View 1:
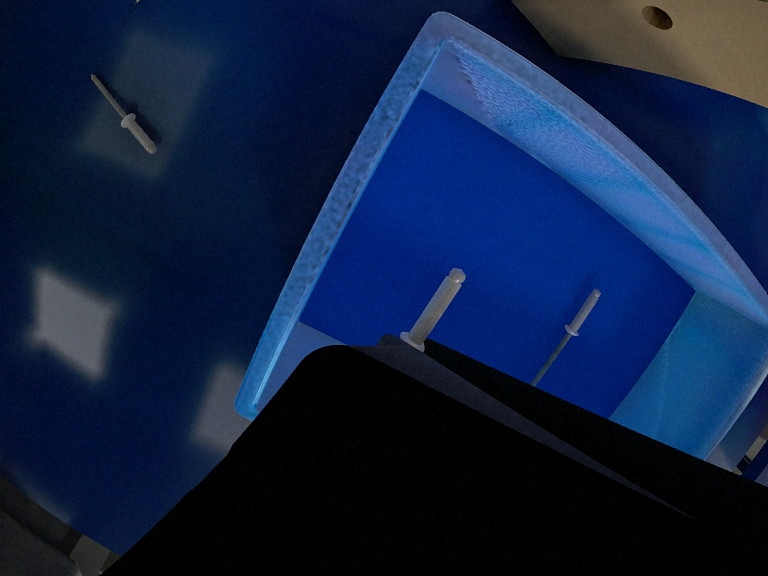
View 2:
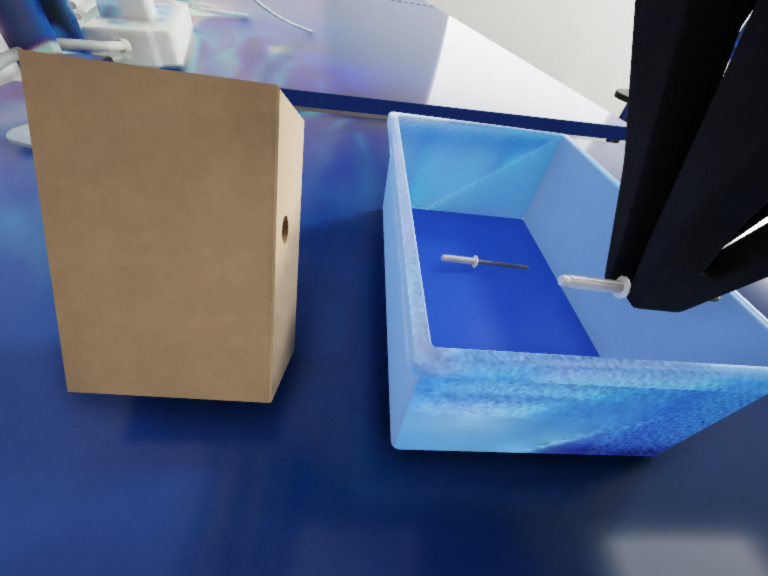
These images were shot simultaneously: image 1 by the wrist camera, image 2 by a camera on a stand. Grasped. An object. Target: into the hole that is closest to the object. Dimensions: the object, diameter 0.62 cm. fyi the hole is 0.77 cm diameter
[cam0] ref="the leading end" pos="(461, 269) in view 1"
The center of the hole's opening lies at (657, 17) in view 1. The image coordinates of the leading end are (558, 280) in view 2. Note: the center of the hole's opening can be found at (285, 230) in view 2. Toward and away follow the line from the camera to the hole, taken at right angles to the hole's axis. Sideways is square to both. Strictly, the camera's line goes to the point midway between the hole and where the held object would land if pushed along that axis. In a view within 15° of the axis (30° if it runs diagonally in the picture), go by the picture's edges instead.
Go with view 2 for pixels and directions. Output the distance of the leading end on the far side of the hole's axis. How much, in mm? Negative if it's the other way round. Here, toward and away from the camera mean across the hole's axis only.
-8.8
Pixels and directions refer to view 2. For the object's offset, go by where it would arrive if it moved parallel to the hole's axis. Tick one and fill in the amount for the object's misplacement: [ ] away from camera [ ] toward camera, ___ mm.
Toward camera, 8.8 mm
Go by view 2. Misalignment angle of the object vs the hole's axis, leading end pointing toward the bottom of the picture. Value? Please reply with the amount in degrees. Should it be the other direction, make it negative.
-1
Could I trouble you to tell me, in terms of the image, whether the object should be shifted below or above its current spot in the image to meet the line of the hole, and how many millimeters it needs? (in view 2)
Above, 6.0 mm
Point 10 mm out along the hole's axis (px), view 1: (643, 48)
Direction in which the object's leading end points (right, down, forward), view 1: [0.50, -0.82, -0.28]
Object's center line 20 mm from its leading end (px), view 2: (629, 288)
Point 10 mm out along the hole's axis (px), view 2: (323, 233)
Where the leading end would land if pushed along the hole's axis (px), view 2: (276, 253)
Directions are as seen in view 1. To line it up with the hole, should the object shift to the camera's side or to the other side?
the other side
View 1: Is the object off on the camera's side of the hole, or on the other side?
the camera's side
